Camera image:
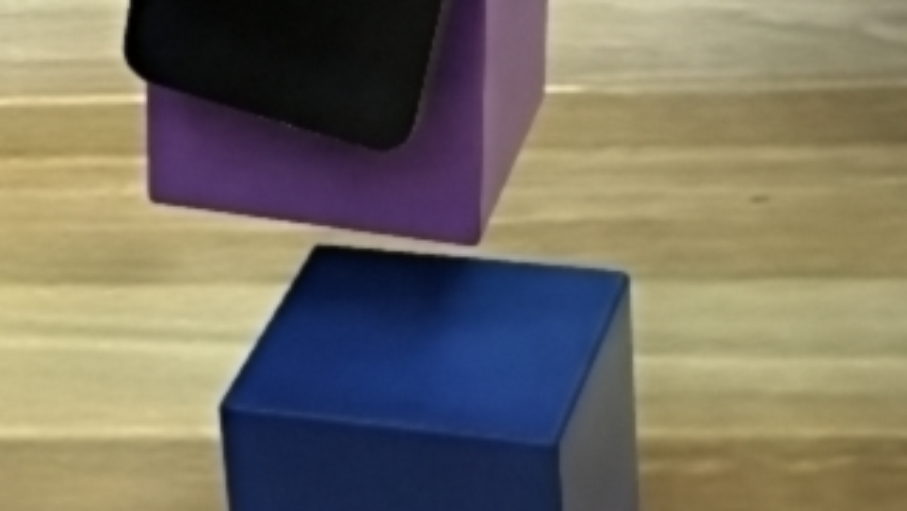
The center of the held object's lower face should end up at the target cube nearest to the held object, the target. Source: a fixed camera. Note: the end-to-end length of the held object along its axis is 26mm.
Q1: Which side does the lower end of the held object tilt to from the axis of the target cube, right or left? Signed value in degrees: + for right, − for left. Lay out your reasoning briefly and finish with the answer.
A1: Lower end at (351, 150)
10 mm back along its center line: (352, 35)
If it were straight, that would be at (342, 34)
The difference has a component of 9.8 px right
At about 13.12 px/mm, that's 9.8 / 13.12 = 0.7 mm
Its top leans asin(0.7 / 10) = 4° that way, so its lower end points left
Answer: -4
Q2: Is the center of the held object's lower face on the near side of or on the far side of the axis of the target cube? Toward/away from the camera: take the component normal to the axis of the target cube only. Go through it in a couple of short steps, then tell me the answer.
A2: Lower end at (351, 150), target cube at (428, 334)
Gap along the axis ≈ 9.9 mm
Pushed straight on, it lands at (359, 262)
Its miss has a component of 76.1 px to the far side
Scale that way ≈ 6.41 px/mm
Offset = 76.1 / 6.41 = 11.9 mm
Answer: far side
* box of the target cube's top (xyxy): [212, 239, 634, 442]
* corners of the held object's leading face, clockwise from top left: (236, 61), (546, 99), (478, 251), (145, 205)
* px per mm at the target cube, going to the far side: 6.7
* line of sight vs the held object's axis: 62 degrees
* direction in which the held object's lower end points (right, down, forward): [0.04, 0.91, 0.40]
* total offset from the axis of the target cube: 12.8 mm
